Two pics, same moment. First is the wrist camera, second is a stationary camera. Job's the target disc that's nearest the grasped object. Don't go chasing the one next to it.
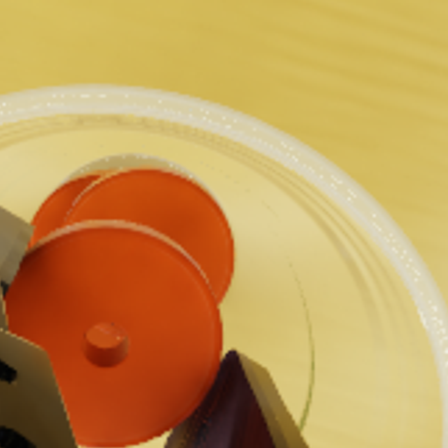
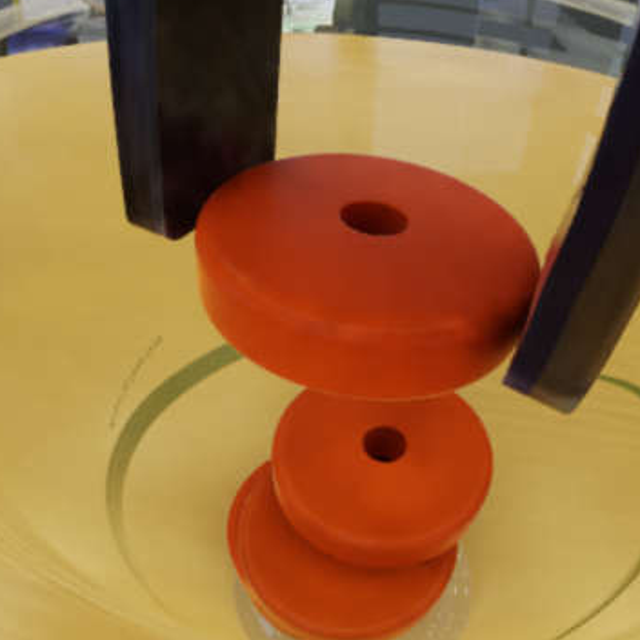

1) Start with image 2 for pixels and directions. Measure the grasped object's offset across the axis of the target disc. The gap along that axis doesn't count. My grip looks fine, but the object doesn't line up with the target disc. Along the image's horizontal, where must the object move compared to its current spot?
To the right of it.
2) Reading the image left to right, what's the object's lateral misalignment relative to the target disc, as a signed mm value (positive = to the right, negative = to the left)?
-5 mm
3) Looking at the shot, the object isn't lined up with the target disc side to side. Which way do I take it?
Right
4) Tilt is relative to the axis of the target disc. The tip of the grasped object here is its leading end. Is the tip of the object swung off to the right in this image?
No.
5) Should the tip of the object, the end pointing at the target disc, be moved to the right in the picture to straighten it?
Yes
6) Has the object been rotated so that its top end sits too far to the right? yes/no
yes
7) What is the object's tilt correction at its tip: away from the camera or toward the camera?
The tip needs 2° away from the camera.
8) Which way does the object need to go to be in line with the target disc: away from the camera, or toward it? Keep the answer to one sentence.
It needs to go away from the camera.
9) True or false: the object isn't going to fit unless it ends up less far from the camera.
False
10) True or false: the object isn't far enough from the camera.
True
